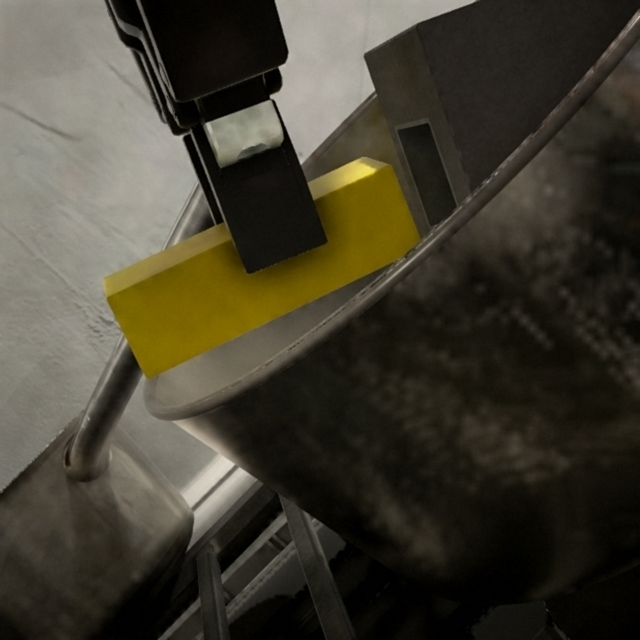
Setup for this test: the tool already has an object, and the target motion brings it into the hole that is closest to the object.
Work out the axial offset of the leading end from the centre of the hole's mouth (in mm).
9.3

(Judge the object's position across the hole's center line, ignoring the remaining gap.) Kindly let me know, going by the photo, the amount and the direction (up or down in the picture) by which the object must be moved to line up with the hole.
Up, 2.1 mm

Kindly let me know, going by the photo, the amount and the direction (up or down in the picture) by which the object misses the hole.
Down, 2.1 mm

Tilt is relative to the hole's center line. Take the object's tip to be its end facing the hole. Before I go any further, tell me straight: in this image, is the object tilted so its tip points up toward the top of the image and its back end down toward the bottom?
Yes

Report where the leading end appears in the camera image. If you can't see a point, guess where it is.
(393, 200)

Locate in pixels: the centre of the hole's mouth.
(429, 178)

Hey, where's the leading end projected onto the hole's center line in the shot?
(397, 190)

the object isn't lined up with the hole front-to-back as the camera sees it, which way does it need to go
forward, toward the camera

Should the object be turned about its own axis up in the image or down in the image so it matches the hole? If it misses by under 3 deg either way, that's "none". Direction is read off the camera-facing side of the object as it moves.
up

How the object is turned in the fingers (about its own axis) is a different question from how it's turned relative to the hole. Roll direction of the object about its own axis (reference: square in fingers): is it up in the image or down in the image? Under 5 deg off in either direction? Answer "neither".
down

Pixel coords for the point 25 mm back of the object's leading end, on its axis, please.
(311, 239)

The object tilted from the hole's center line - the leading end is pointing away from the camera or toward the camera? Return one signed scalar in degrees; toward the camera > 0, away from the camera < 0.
0.9

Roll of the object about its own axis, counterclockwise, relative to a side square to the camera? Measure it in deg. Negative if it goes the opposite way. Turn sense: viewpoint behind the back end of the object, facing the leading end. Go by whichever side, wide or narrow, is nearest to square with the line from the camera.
-13.8

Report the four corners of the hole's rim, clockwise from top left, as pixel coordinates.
(396, 130), (428, 122), (465, 230), (430, 226)

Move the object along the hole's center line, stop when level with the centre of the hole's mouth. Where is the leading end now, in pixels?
(424, 188)
